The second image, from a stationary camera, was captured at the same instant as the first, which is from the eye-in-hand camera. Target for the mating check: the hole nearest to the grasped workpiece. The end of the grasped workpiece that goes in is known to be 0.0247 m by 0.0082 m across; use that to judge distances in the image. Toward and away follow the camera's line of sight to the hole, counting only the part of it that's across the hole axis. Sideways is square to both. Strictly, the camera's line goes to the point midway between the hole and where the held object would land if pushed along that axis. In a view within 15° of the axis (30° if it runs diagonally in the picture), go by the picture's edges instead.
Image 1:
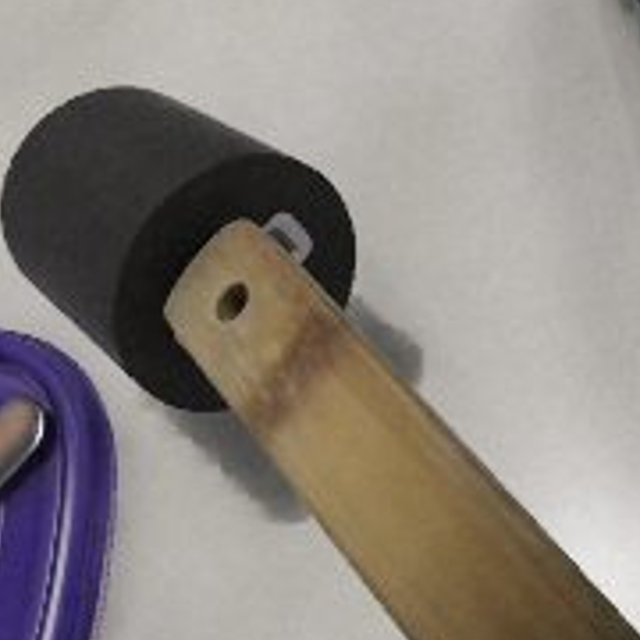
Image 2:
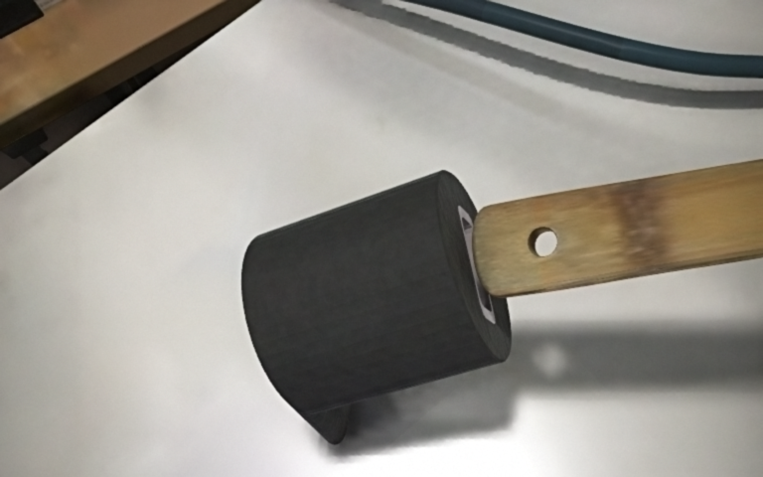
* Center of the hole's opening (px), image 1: [245, 287]
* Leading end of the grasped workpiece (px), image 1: [206, 264]
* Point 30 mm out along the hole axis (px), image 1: [328, 345]
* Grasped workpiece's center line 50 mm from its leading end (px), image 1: [326, 405]
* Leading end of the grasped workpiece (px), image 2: [475, 255]
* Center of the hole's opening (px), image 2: [476, 264]
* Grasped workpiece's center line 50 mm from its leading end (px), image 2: [668, 224]
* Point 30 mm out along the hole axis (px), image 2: [579, 231]
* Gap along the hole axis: 3 mm
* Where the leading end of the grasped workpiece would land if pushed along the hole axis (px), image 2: [463, 259]
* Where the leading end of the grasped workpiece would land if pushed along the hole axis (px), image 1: [198, 258]

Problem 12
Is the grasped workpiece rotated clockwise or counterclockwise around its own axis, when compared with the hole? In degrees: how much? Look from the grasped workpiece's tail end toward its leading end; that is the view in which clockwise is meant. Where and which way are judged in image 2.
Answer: Counterclockwise, 10.3°

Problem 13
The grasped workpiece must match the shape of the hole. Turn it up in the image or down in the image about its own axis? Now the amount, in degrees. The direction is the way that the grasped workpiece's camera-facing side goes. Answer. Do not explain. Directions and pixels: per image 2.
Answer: Up, 10.3°

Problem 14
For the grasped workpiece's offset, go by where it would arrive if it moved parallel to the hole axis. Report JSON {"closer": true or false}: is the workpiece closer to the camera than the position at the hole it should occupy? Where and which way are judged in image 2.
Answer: {"closer": true}

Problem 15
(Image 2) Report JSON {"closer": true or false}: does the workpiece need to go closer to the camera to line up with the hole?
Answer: {"closer": false}

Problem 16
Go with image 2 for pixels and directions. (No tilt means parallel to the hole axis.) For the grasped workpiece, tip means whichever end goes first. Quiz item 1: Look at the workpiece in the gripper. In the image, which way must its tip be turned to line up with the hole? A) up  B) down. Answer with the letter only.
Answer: B

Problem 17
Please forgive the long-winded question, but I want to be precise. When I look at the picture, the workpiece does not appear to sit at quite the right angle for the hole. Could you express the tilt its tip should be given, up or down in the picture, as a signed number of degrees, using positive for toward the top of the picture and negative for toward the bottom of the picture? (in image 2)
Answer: -8.3°

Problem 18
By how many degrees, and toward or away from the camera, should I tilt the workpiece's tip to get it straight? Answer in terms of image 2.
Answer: 2.9 degrees, toward the camera.

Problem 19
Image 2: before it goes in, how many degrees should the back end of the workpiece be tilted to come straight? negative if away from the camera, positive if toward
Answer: -2.9°

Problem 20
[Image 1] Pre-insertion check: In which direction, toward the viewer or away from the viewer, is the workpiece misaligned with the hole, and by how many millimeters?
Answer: Toward the viewer, 14 mm

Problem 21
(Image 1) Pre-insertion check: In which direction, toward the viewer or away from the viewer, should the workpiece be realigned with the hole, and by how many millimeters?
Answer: Away from the viewer, 14 mm

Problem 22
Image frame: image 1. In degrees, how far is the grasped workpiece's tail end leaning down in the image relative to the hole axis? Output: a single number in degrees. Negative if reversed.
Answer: 8.7

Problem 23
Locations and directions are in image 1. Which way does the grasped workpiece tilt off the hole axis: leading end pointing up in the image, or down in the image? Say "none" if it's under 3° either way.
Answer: Up
